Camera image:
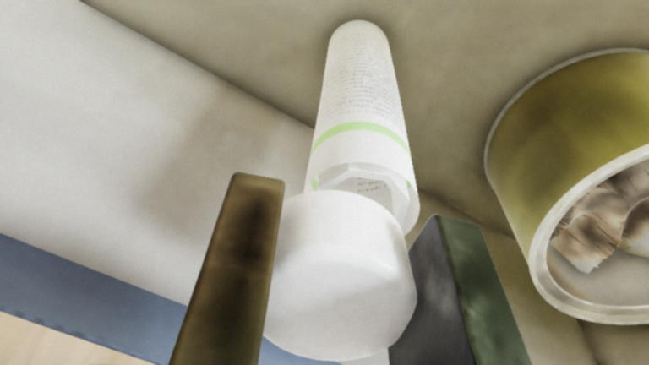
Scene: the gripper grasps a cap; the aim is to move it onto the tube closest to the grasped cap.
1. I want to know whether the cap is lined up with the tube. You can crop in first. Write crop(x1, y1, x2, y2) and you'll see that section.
crop(200, 60, 470, 330)
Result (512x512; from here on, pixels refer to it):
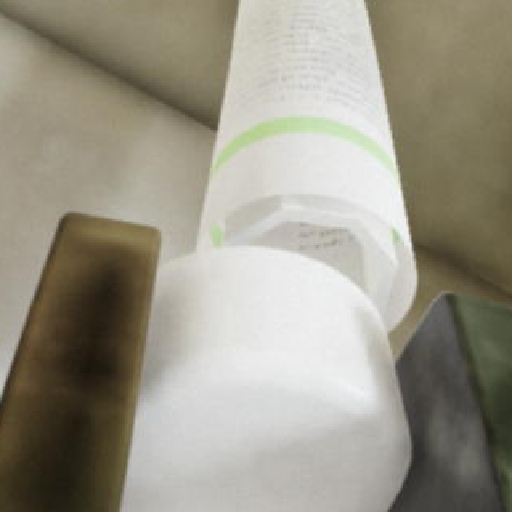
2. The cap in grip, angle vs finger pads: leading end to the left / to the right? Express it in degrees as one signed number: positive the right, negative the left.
1
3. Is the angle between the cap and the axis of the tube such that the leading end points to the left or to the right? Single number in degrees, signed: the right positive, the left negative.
-3
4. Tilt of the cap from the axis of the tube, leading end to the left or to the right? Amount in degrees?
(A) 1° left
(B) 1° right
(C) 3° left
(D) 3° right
C
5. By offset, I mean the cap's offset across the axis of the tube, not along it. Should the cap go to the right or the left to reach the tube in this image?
The right
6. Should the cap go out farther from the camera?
Yes
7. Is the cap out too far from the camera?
No
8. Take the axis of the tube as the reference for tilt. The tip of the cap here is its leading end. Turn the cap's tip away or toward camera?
toward
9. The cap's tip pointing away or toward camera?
away
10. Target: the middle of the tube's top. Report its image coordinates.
(303, 282)
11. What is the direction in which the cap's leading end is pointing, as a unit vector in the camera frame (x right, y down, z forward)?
[0.01, -0.55, 0.84]
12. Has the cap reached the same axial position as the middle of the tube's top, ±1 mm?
No
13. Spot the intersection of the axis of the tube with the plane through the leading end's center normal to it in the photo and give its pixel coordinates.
(306, 385)
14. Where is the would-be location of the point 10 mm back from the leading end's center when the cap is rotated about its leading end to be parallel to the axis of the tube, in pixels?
(243, 448)
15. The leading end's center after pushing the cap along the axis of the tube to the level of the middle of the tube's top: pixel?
(255, 255)
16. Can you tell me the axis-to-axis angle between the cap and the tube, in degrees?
5°
